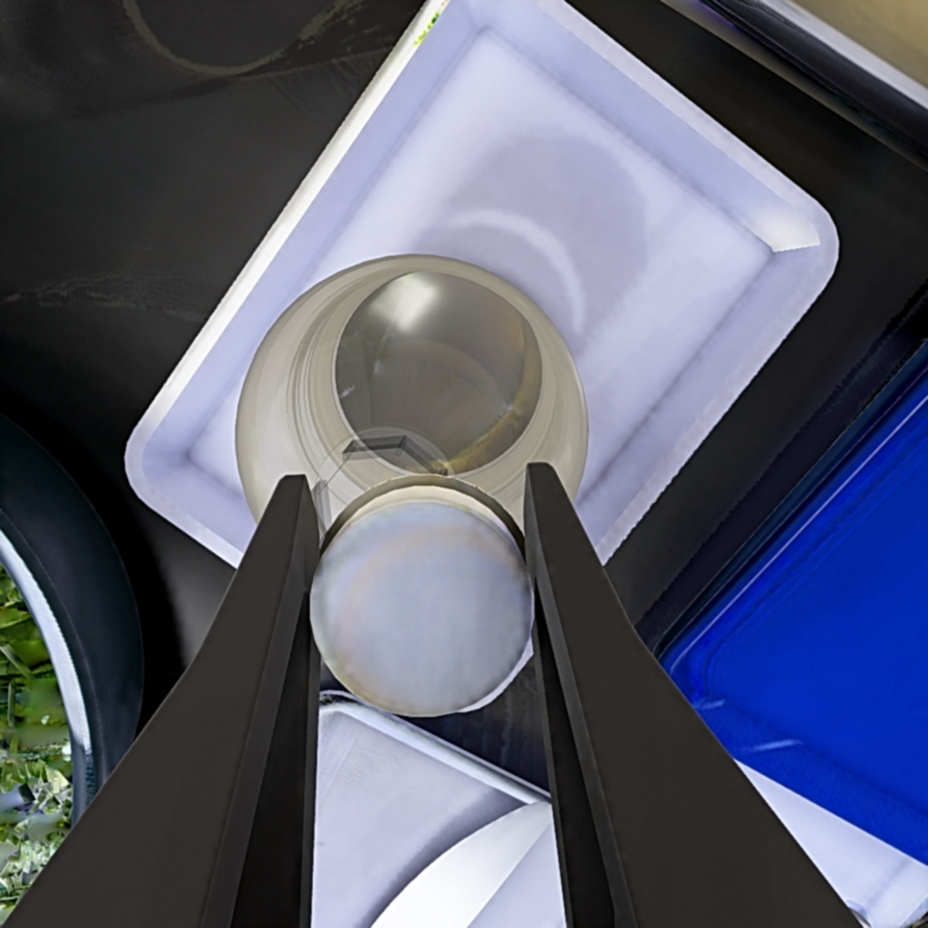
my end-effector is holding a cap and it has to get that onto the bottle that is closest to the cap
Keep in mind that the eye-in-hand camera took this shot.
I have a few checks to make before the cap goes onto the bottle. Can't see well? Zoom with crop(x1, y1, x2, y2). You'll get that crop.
crop(190, 370, 600, 780)
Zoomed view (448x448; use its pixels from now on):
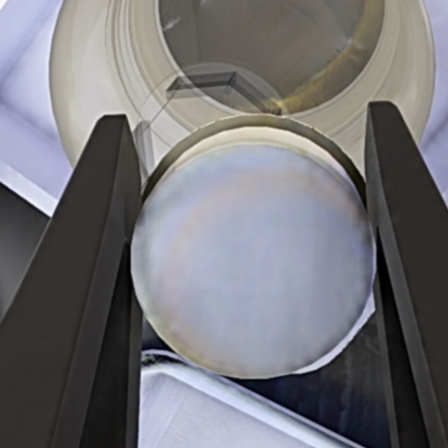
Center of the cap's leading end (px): (256, 232)
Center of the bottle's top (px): (205, 163)
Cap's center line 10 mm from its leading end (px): (254, 248)
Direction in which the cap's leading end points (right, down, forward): [-0.02, -0.07, 1.00]

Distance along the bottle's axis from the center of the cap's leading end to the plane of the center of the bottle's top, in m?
Hard to tell from nearly end-on: roughly 0.018 to 0.036 m. A side view would settle it.
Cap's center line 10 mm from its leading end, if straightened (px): (252, 256)
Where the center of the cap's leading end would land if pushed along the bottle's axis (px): (263, 191)

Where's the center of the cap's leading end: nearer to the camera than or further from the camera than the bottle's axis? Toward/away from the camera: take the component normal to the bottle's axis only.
Further

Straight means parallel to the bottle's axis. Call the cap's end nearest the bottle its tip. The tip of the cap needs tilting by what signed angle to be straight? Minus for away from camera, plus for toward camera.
+6°

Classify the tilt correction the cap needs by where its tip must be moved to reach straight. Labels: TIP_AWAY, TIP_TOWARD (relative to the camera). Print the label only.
TIP_TOWARD
